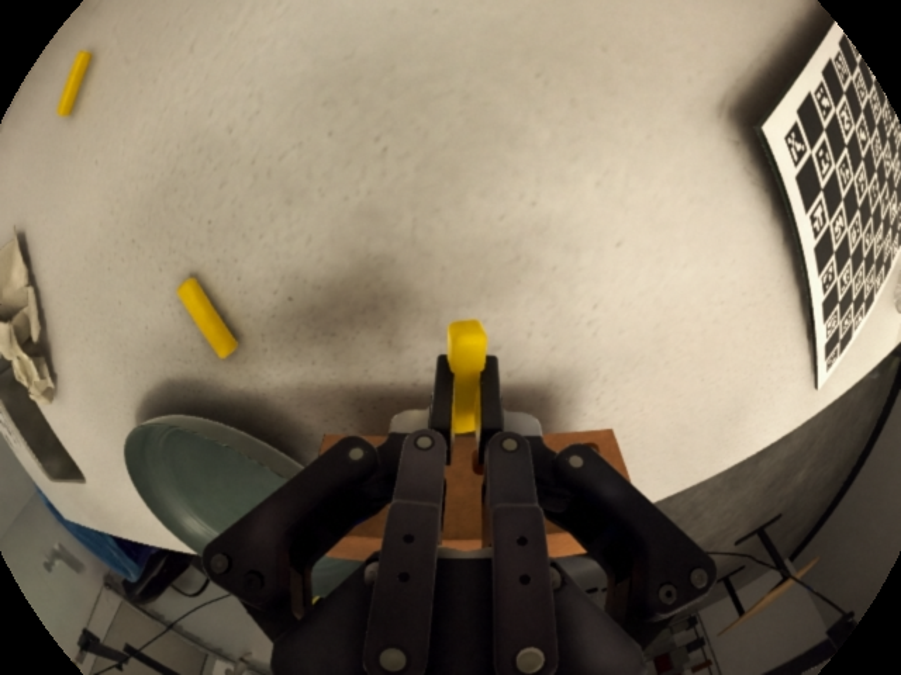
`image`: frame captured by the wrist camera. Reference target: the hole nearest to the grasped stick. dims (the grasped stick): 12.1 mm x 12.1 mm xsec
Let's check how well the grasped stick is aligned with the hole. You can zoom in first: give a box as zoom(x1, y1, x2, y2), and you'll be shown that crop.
zoom(410, 370, 590, 550)
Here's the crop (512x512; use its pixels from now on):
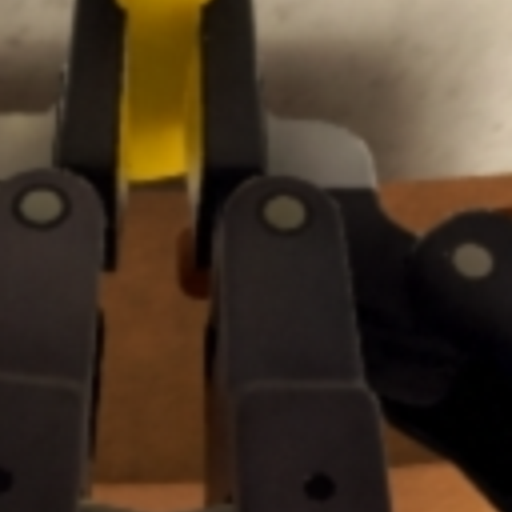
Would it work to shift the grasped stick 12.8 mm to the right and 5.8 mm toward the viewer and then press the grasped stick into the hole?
Not yet. Twist the grasped stick 11° clockwise, as seen from its back end. Then make that move, and push it straight in.
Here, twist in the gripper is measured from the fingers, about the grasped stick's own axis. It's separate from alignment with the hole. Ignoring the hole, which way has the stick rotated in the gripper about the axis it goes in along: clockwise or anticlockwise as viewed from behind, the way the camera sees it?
anticlockwise
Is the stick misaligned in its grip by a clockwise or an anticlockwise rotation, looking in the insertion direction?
Anticlockwise
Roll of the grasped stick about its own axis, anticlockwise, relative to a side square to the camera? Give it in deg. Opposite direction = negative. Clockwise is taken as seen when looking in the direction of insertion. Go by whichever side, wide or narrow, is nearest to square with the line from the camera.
15
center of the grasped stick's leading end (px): (149, 154)
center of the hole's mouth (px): (220, 261)
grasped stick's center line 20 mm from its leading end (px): (154, 68)
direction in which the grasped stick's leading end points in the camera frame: [-0.01, 0.78, 0.63]
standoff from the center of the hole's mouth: 20.4 mm
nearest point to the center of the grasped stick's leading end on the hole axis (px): (231, 192)
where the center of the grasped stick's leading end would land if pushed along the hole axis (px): (146, 225)
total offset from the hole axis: 14.1 mm
